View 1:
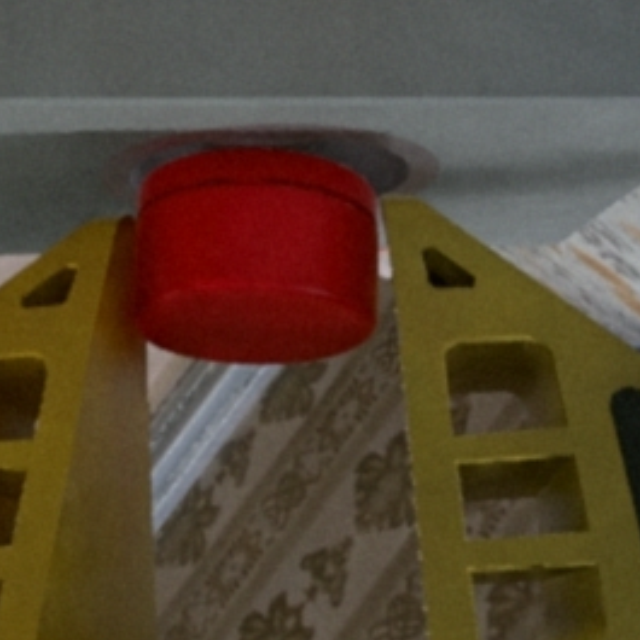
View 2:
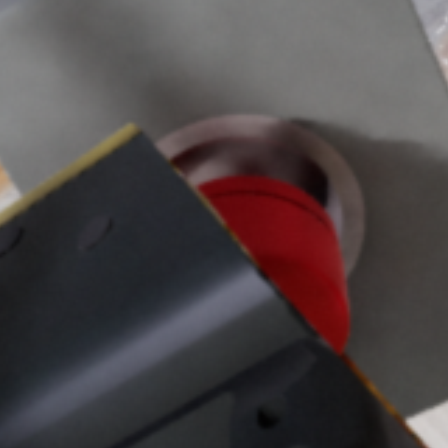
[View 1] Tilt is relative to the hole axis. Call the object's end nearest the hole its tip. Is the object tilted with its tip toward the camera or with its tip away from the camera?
It's tilted 10° with its tip away from the camera.
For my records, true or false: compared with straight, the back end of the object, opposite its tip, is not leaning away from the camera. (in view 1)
True
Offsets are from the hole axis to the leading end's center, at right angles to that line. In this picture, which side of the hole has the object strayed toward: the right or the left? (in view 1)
It has strayed toward the left.
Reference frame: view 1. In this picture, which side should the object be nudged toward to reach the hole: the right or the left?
It should be nudged toward the right.
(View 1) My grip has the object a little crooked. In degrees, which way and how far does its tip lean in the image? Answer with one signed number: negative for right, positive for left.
-3°
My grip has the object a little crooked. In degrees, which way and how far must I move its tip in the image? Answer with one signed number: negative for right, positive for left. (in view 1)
3°
